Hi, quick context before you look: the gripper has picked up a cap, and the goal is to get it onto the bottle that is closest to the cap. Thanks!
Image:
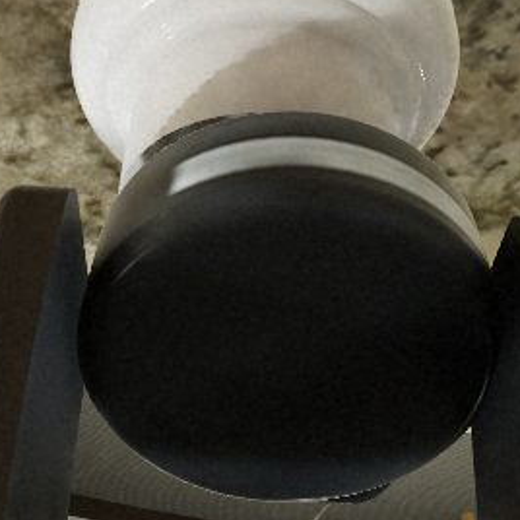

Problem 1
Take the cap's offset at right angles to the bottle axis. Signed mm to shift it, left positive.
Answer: 3 mm
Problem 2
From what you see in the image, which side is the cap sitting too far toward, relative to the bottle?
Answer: The right
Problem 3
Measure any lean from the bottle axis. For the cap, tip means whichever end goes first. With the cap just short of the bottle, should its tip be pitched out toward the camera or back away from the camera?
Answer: Out toward the camera
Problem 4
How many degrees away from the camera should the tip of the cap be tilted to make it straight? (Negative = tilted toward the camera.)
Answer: -18°
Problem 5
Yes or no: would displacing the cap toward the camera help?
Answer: Yes
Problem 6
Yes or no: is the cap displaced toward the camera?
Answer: No
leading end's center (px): (289, 283)
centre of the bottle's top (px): (261, 216)
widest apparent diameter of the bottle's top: 287 px
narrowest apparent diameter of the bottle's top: 182 px
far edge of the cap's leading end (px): (288, 414)
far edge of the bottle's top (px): (263, 296)
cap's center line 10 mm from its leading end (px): (291, 349)
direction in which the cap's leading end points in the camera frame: [-0.07, -0.59, 0.80]
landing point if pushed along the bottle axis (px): (288, 220)
